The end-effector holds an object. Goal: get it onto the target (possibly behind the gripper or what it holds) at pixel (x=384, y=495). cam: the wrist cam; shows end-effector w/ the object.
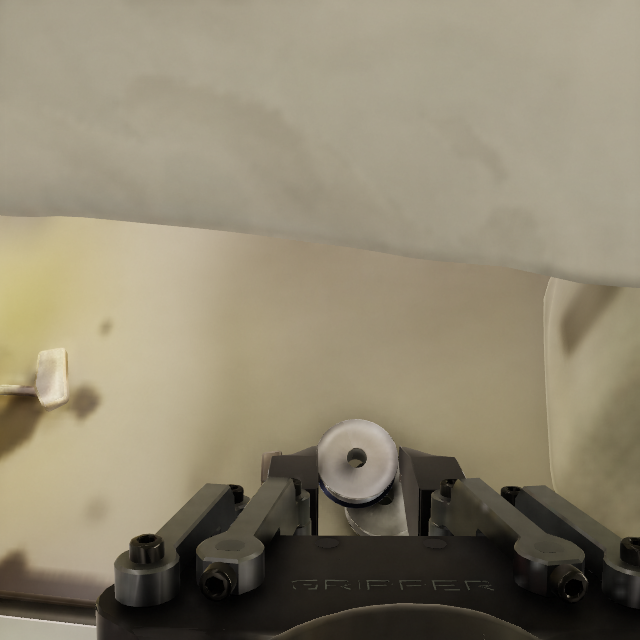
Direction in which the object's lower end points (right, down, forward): [0.00, 0.50, 0.86]
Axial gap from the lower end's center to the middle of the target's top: 2 mm
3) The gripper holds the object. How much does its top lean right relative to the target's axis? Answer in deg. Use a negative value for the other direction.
+3
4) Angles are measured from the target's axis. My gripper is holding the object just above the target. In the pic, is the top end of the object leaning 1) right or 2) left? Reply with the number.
1
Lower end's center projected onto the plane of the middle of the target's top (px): (355, 470)
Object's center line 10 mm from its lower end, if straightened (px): (355, 457)
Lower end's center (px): (355, 469)
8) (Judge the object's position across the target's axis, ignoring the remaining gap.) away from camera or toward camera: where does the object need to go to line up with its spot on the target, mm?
toward camera, 8 mm
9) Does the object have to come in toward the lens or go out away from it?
in
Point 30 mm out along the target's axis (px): (386, 461)
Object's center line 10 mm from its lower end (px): (356, 458)
